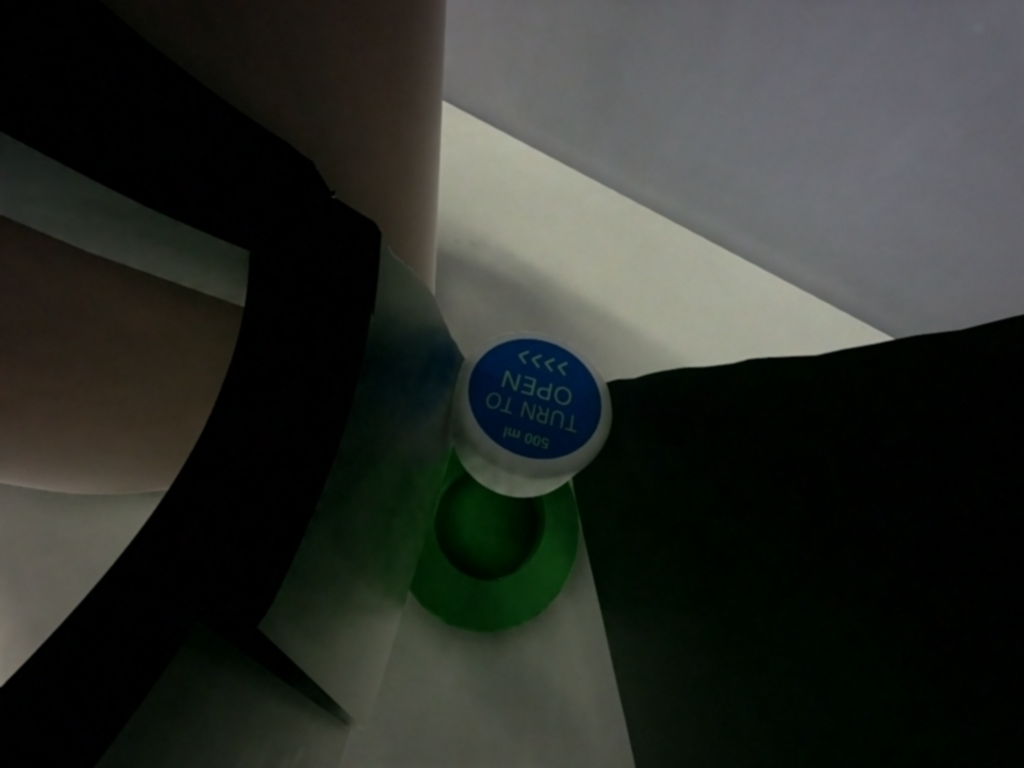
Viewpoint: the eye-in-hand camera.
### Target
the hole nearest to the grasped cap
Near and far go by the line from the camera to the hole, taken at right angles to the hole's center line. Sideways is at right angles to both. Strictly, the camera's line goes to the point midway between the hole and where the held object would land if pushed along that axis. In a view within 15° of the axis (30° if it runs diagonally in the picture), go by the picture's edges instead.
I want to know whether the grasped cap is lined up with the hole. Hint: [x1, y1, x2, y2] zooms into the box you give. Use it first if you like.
[330, 340, 630, 640]
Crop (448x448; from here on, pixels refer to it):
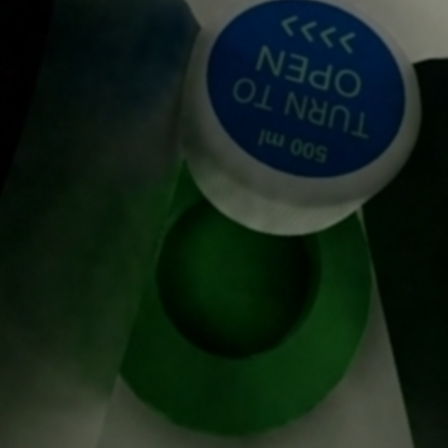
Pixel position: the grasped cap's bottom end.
(283,130)
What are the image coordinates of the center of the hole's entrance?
(240,259)
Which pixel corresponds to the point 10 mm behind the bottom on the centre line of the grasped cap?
(297,101)
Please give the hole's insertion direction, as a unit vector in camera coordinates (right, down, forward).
[-0.18, 0.54, 0.83]
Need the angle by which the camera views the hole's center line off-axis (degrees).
12.0
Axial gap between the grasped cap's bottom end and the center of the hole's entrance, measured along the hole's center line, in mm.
Can't tell exactly from nearly end-on: roughly 24 to 35 mm. A side view would settle it.
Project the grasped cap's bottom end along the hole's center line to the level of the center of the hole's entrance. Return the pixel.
(253,193)
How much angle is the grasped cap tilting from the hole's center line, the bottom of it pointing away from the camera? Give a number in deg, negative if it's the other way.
2.6
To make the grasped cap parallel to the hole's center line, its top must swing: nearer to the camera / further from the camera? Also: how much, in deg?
2.6 deg further
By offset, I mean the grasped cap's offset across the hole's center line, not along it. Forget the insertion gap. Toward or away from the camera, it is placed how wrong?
Too far away from the camera
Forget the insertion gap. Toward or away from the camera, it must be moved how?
Toward the camera
